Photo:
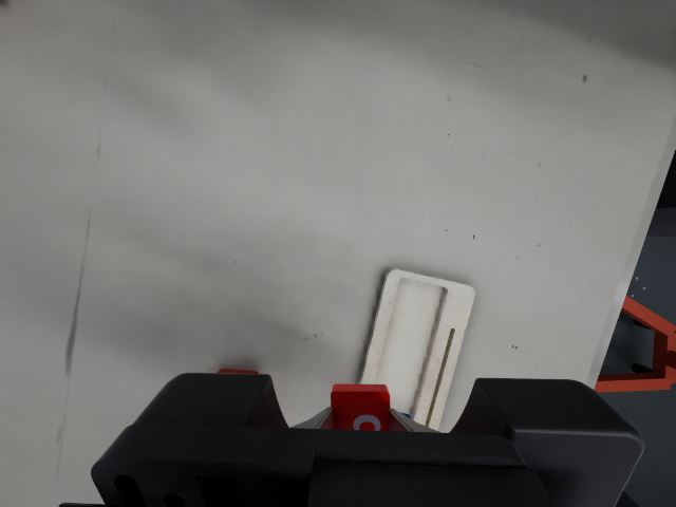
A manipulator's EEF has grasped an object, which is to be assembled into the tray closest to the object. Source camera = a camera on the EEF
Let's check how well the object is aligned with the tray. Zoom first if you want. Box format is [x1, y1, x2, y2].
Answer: [210, 100, 570, 460]
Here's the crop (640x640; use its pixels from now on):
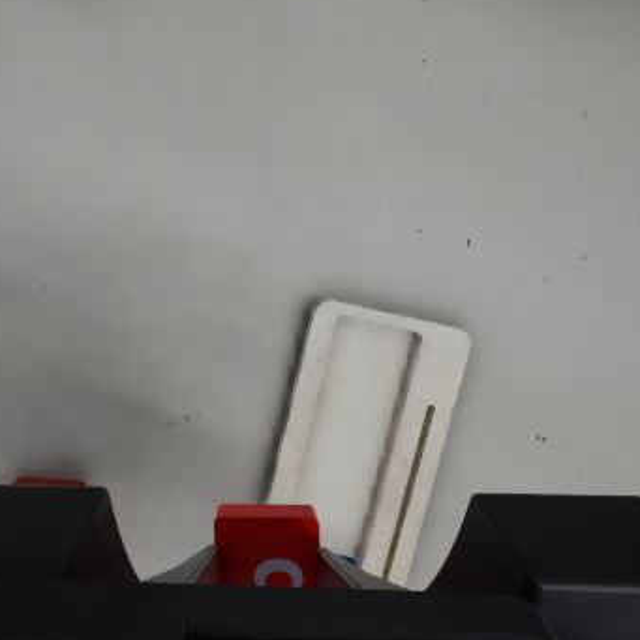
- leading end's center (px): x=266, y=554
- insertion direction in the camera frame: [0.06, -0.08, 0.99]
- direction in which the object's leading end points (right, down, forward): [0.06, 0.04, 1.00]
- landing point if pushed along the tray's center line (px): x=264, y=483
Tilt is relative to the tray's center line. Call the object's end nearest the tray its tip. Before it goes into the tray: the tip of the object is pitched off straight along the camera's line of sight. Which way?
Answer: Away from the lens
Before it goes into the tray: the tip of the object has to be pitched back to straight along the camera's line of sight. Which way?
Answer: Toward the lens
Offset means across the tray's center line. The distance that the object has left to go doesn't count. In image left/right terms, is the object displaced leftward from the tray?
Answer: Yes
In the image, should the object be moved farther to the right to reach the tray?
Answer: Yes
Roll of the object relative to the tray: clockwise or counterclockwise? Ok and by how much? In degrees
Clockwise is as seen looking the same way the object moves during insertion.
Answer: counterclockwise, 14°
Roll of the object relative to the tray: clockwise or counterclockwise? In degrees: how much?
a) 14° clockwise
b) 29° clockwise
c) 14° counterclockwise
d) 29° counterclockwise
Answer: c
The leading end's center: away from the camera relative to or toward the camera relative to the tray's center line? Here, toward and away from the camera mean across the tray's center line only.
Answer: away
